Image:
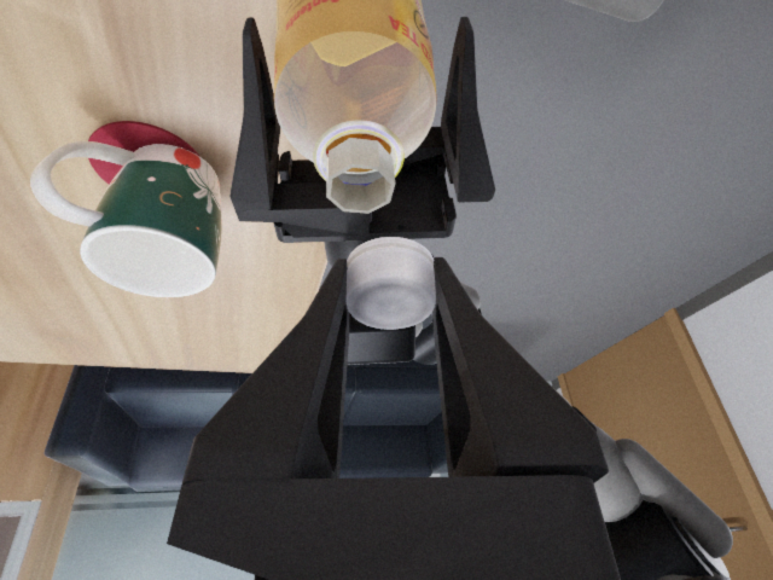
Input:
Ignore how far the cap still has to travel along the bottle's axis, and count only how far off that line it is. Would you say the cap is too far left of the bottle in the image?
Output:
No

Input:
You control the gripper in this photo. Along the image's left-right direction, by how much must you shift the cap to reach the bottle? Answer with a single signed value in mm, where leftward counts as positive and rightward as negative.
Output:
+8.3 mm

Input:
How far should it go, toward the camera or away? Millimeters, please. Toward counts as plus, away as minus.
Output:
+13.5 mm

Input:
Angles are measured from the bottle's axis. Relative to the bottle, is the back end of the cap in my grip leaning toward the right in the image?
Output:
No

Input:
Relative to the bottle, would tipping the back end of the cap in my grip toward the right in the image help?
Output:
Yes

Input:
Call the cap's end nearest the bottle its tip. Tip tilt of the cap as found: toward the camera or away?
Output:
As found, the tip is tilted 7° away from the camera.

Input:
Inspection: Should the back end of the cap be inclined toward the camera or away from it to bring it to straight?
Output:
The back end should be inclined 7° away from the camera.
